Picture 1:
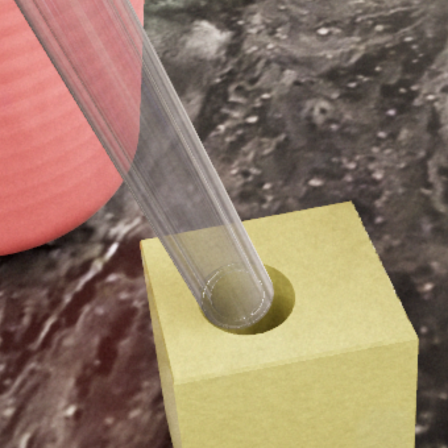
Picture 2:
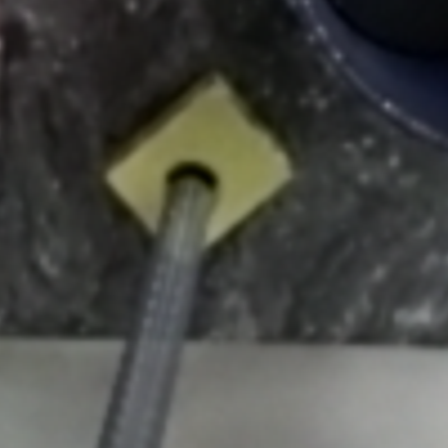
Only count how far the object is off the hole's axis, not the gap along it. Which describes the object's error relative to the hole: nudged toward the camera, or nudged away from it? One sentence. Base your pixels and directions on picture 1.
It's nudged toward the camera.
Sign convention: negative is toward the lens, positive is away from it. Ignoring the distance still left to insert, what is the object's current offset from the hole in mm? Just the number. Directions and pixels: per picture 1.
-1.0
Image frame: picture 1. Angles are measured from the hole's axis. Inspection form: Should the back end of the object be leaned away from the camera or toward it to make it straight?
The back end should be leaned 12° away from the camera.
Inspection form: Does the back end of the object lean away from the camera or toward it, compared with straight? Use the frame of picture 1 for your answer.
The back end leans 12° toward the camera.
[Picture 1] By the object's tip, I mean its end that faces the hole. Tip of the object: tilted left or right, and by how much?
Right by 13°
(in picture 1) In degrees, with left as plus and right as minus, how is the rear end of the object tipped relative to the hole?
+13°
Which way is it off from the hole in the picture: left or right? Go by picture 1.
Left
